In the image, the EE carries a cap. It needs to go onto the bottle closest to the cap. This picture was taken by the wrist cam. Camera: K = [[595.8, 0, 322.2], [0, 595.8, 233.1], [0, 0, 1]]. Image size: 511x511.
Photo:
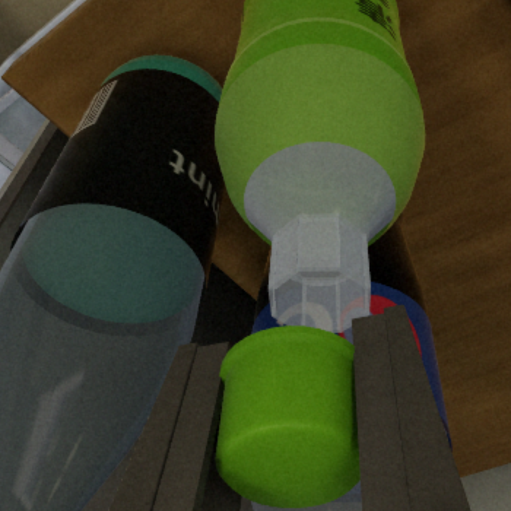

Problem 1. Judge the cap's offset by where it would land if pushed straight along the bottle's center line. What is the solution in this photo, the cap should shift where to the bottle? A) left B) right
B

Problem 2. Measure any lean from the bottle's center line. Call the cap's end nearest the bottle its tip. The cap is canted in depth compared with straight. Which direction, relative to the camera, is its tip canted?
Away from the camera

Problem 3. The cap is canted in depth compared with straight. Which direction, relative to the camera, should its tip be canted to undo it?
Toward the camera
